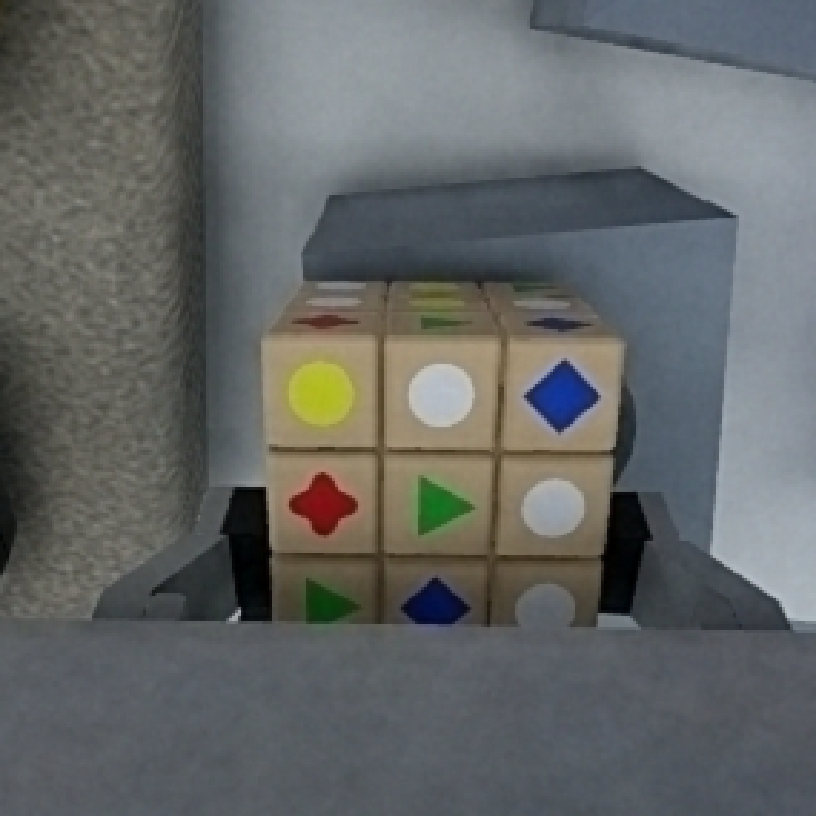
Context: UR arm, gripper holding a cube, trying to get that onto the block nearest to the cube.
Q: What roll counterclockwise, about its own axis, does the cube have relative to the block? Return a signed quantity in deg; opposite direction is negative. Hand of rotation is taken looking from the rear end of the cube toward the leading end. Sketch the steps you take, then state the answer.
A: Across its leading end, its midline runs from (303, 407) to (557, 410)
Matched to the block, that would run from (304, 418) to (557, 400)
So it's rolled about 5° clockwise
=> -5
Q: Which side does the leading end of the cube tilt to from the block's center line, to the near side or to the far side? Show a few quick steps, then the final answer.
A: If it were straight, the cube would be seen about 22° from end-on
It's seen about 16° from end-on
Its rear end leans 22 - 16 = 6° to the near side, so its leading end points to the far side
=> Far side
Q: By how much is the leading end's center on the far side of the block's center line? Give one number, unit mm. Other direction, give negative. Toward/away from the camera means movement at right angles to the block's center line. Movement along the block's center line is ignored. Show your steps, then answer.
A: Leading end at (430, 409), block at (521, 435)
Gap along the axis ≈ 4.2 mm
Pushed straight on, it lands at (429, 402)
Its miss has a component of 51.4 px to the near side
Scale that way ≈ 4.0 px/mm
Offset = 51.4 / 4.0 = 12.8 mm
=> -12.8
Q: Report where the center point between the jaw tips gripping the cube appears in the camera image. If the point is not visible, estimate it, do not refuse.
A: (432, 512)
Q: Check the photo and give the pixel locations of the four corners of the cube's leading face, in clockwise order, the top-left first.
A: (300, 279), (567, 282), (548, 527), (307, 523)
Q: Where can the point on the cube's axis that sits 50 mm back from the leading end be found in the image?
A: (436, 490)
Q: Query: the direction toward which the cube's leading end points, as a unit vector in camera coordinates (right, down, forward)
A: [0.02, -0.36, 0.93]
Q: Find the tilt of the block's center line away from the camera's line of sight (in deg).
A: 25°
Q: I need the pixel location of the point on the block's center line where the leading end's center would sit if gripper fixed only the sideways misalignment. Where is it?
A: (523, 443)
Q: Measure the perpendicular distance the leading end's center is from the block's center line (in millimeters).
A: 23.0 mm
